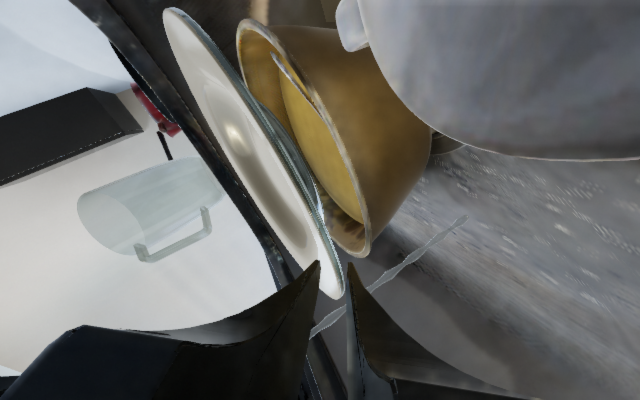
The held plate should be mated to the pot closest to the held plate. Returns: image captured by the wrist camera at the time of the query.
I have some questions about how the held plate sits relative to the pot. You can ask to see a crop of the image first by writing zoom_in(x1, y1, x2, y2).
zoom_in(110, 0, 480, 370)
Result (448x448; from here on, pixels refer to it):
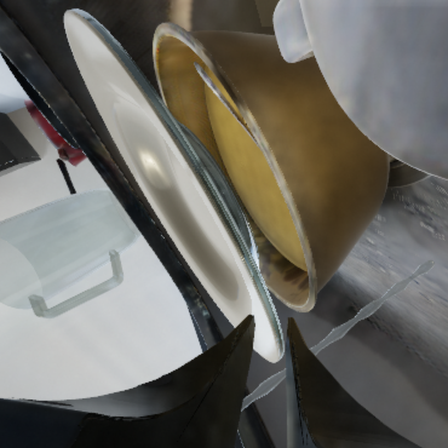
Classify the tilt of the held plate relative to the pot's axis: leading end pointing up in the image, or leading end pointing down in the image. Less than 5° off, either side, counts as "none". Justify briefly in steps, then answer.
Leading end at (210, 204)
20 mm back along its center line: (186, 217)
If it were straight, that would be at (185, 217)
The difference has a component of 0.5 px down in the image
At about 1.44 px/mm, that's 0.5 / 1.44 = 0.3 mm
Its rear end leans asin(0.3 / 20) = 1° that way, so its leading end points up in the image
=> none
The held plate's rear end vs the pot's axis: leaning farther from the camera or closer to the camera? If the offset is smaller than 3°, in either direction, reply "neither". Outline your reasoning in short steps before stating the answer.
If it were straight, the held plate would be seen about 82° from end-on
It's seen about 75° from end-on
Its rear end leans 82 - 75 = 7° closer to the camera, so its leading end points farther from the camera
=> Closer
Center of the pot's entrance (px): (226, 195)
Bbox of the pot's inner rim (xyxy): [158, 36, 308, 306]
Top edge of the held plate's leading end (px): (166, 127)
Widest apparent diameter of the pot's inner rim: 298 px
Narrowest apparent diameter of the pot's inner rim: 69 px
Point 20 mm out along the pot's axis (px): (203, 208)
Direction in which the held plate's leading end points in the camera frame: [0.79, -0.52, 0.33]
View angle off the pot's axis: 78°
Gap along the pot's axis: 14.4 mm
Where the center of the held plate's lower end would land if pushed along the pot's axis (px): (227, 195)
